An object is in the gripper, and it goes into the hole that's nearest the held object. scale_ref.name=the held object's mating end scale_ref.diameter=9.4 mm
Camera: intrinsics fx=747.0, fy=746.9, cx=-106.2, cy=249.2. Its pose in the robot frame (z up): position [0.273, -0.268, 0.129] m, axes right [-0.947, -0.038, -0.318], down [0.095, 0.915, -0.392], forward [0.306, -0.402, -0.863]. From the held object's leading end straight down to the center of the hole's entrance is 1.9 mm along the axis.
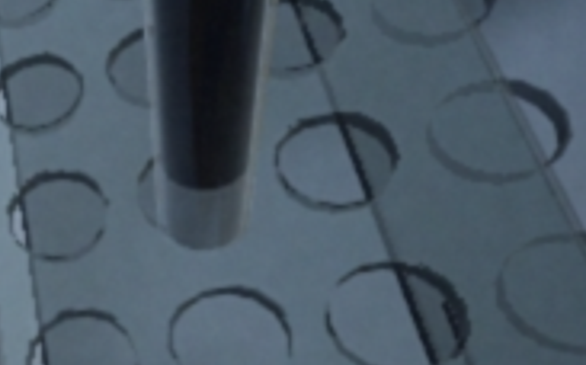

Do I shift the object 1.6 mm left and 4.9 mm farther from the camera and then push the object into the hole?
Not yet. Tilt the object's rear end 7 degrees closer to the camera, pivoting on its leading end. Then make that move, and guide it straight in.
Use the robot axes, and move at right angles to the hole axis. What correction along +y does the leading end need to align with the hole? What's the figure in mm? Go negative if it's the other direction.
-5.1
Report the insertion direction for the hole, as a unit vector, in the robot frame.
[0.00, 0.00, -1.00]
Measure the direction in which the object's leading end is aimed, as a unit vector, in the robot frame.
[-0.01, 0.12, -0.99]
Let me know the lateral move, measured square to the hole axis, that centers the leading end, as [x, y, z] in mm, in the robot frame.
[0.7, -5.1, 0.0]
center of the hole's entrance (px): [190, 187]
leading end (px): [202, 218]
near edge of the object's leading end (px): [200, 256]
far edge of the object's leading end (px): [205, 183]
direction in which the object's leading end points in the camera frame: [0.32, 0.50, 0.81]
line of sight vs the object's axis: 32 degrees
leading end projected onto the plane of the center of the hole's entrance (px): [202, 225]
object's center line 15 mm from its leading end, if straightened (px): [208, 150]
